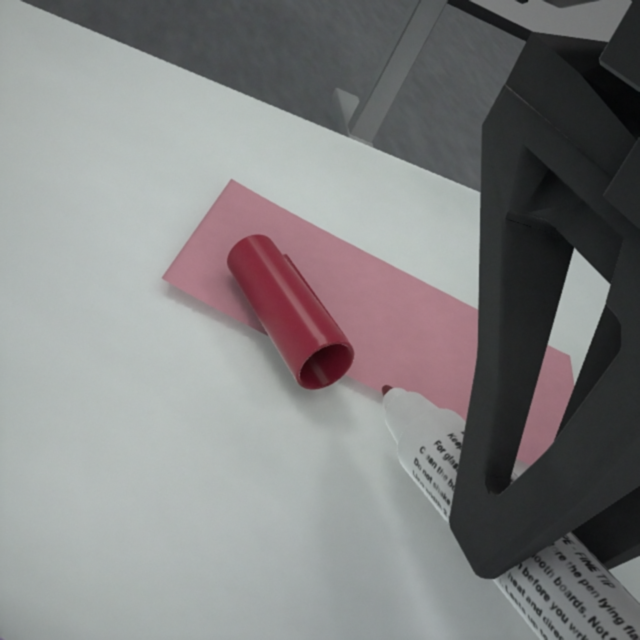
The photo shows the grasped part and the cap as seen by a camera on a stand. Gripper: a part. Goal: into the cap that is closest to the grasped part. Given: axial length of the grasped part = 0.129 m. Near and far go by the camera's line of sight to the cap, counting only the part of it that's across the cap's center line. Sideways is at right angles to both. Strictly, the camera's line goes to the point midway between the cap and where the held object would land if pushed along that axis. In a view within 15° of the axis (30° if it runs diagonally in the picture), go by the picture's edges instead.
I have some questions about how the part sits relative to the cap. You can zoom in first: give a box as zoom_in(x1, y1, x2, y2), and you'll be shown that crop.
zoom_in(240, 300, 450, 510)
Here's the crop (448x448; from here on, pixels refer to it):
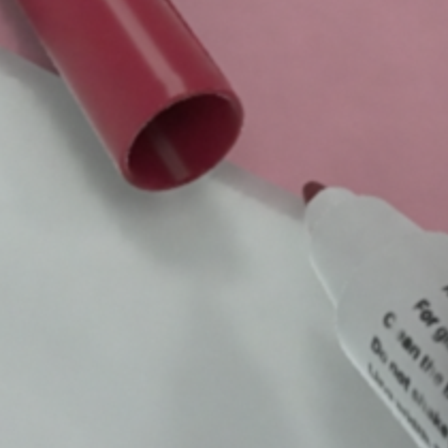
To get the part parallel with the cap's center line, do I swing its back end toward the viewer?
no
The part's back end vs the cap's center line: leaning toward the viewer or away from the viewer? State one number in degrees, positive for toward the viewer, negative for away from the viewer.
19
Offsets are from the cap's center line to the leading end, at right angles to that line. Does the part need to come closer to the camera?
Yes.
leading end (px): (306, 184)
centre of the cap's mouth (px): (183, 141)
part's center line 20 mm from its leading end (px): (385, 275)
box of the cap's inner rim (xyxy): [128, 95, 238, 186]
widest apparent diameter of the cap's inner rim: 123 px
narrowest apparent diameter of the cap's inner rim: 72 px
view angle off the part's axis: 38°
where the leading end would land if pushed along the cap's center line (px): (262, 124)
